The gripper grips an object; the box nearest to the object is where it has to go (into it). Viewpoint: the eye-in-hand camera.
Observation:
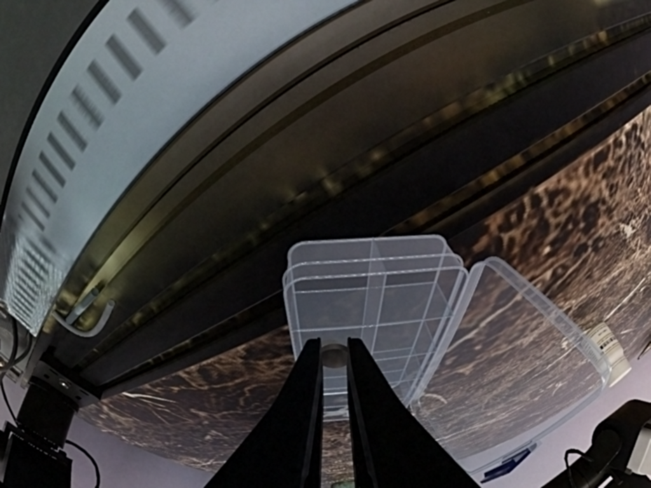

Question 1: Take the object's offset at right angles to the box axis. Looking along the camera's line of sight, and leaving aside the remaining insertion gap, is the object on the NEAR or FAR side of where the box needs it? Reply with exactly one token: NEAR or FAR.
NEAR
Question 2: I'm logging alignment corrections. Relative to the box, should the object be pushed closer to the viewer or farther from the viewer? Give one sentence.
It should be pushed farther from the viewer.
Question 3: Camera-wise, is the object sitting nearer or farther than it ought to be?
nearer
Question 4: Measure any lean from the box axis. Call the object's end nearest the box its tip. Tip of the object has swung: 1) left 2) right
2
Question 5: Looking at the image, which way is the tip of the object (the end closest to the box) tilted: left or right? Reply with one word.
right
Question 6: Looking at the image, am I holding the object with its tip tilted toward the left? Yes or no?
No
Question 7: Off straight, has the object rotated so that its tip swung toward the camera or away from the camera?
Away from the camera
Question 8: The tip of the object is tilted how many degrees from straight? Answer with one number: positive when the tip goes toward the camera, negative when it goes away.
-5°
